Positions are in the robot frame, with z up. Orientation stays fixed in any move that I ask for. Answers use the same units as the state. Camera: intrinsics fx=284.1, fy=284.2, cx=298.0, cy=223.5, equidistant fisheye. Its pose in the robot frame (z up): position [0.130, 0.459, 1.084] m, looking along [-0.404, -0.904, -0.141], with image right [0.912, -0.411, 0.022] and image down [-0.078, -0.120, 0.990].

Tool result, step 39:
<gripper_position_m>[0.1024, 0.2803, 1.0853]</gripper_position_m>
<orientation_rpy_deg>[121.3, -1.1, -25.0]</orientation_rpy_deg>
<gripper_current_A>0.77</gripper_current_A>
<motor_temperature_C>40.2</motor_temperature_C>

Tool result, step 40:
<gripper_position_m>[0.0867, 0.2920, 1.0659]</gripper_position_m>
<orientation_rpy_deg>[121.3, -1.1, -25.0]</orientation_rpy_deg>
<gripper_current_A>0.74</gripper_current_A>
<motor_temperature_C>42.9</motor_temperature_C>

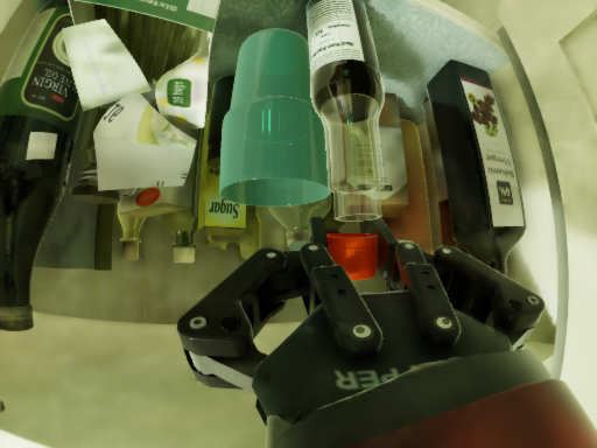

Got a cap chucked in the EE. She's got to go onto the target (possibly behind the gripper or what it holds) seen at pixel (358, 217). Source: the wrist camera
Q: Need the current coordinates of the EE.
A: [0.0867, 0.2920, 1.0659]
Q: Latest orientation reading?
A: [121.3, -1.1, -25.0]
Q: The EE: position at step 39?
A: [0.1024, 0.2803, 1.0853]
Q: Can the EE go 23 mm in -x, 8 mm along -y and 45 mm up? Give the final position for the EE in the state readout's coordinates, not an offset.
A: [0.0637, 0.2840, 1.1109]
